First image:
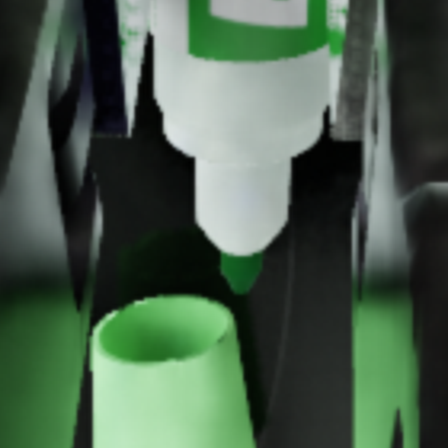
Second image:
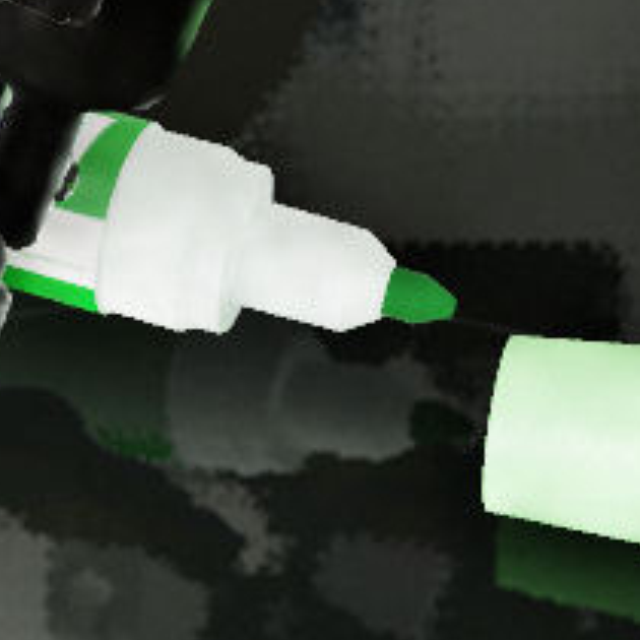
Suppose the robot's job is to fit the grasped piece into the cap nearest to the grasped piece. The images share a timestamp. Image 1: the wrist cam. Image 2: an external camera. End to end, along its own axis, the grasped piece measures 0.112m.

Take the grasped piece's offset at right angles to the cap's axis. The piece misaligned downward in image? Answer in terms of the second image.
No
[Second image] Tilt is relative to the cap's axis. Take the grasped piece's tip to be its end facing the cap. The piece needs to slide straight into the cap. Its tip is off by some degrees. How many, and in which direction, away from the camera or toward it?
6 degrees, away from the camera.
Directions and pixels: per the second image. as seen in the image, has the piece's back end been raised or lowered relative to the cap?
it's been raised.
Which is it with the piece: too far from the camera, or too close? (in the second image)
Too far from the camera, 1.1 mm.
